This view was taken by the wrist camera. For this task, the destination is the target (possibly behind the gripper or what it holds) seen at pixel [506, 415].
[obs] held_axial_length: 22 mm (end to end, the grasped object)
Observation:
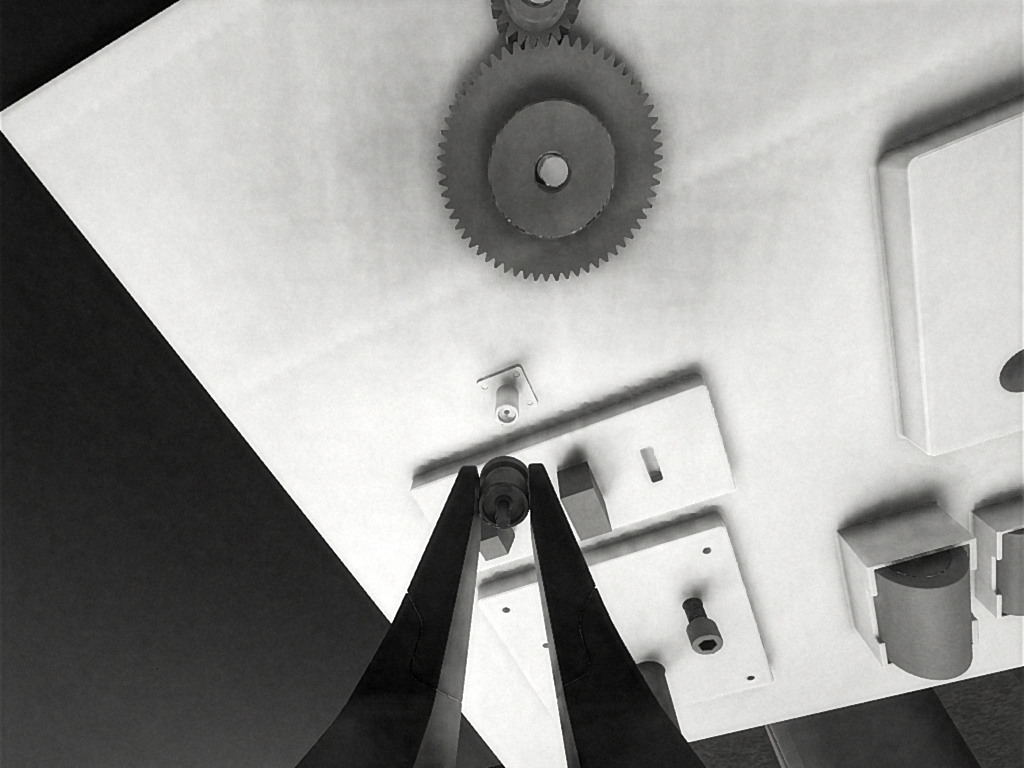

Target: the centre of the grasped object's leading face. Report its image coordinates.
(505, 478)

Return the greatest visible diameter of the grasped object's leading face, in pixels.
52

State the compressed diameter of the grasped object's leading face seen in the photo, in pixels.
46

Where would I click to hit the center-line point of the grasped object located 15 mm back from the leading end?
(503, 506)

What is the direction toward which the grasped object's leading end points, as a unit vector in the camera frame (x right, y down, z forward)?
[0.02, -0.29, 0.96]

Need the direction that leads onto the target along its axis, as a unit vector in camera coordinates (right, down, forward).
[0.01, -0.44, 0.90]

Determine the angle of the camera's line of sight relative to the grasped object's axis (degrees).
27.8

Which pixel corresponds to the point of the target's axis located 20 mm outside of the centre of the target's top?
(505, 448)

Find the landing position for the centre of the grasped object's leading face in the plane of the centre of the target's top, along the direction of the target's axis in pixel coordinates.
(506, 425)

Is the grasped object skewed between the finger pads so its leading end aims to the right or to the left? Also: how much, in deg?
0.2° right

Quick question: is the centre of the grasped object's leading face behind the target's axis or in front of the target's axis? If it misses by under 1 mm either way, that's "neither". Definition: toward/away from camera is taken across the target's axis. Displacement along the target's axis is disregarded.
behind

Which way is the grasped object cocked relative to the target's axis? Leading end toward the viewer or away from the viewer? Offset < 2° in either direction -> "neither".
away

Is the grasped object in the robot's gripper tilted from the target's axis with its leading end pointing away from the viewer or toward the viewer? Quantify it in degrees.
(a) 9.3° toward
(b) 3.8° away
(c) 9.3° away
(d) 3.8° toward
c
